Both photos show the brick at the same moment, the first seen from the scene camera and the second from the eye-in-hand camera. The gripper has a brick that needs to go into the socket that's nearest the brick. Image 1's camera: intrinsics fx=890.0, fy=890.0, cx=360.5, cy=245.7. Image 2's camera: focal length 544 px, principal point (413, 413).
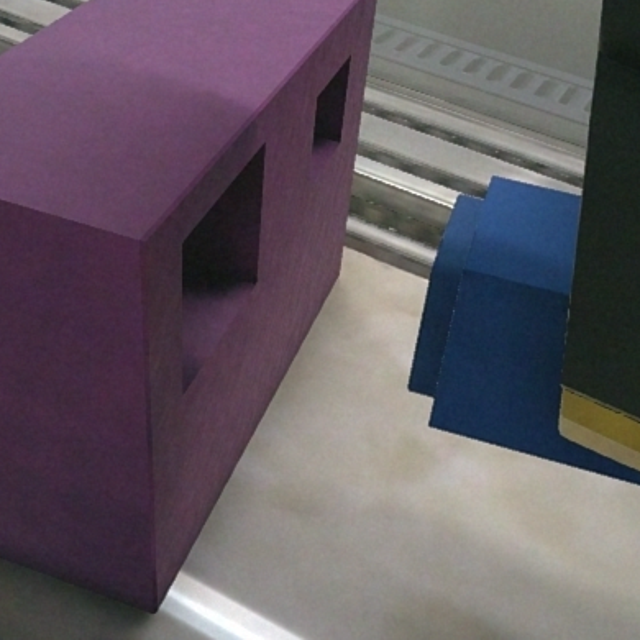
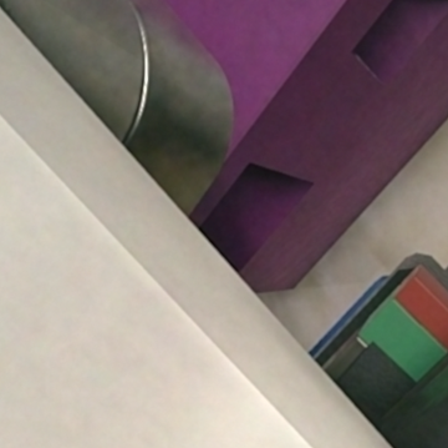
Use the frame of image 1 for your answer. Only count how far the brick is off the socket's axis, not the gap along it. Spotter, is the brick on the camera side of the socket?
No

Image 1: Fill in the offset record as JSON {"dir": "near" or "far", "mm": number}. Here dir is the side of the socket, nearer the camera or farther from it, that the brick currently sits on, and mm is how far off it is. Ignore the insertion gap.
{"dir": "far", "mm": 4.1}

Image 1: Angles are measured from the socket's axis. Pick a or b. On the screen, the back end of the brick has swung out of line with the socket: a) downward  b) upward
b

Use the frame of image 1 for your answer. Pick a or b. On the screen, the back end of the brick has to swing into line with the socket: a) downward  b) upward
a

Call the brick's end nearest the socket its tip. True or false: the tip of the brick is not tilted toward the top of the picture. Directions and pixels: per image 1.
True

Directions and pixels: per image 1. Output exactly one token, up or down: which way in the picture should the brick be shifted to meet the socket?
down
